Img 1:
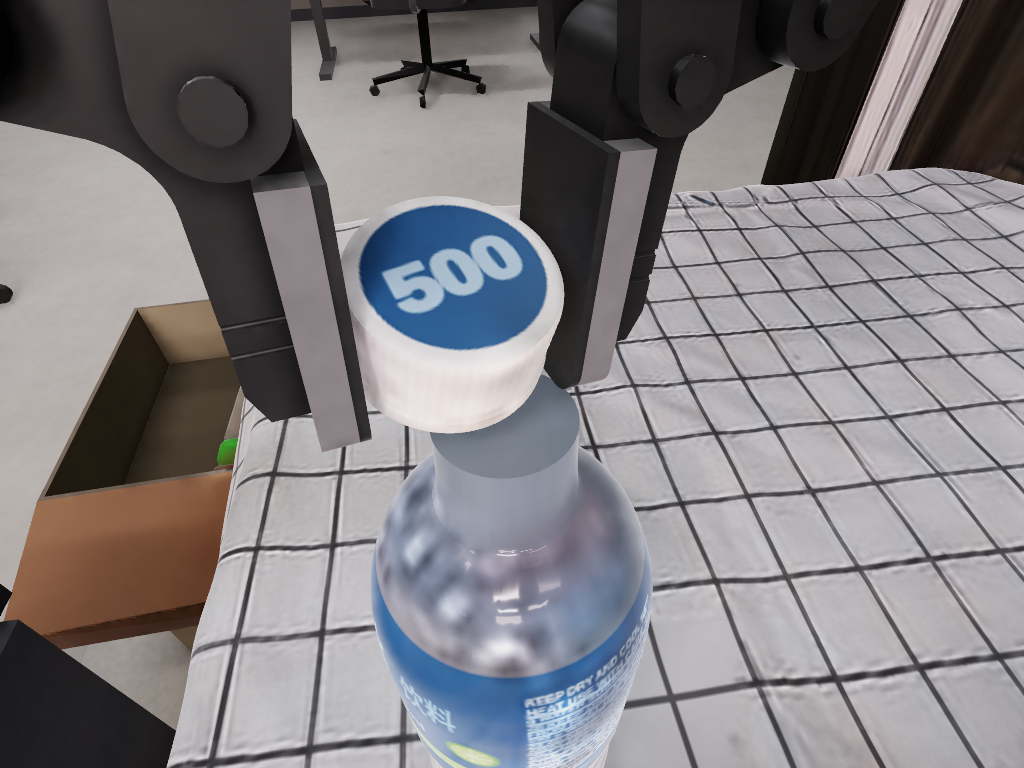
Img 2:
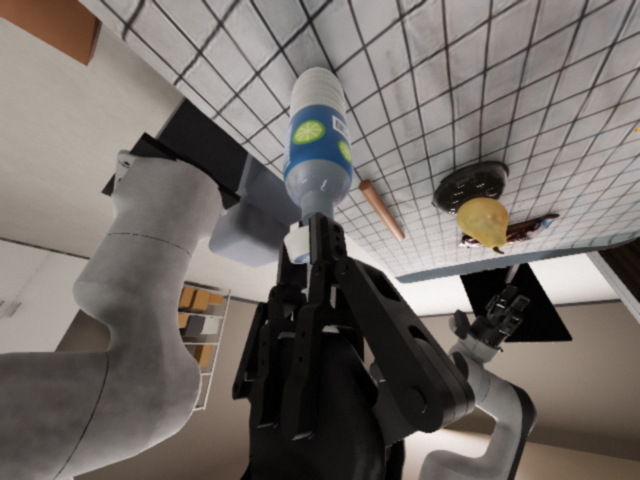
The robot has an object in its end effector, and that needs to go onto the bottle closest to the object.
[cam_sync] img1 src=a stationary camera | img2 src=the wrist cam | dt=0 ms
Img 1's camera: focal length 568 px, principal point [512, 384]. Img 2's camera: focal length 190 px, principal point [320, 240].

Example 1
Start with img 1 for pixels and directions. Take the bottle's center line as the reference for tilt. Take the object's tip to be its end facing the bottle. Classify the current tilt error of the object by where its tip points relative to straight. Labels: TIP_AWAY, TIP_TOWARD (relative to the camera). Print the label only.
TIP_AWAY
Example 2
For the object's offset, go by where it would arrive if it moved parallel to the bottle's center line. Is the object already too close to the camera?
No
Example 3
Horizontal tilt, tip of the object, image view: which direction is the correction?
Right
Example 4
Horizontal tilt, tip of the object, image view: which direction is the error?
Left
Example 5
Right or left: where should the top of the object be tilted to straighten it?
left
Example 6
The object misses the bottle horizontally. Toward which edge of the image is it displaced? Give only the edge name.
left
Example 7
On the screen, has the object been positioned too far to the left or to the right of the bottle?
It has been positioned too far to the left.
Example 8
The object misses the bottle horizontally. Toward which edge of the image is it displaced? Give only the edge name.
left
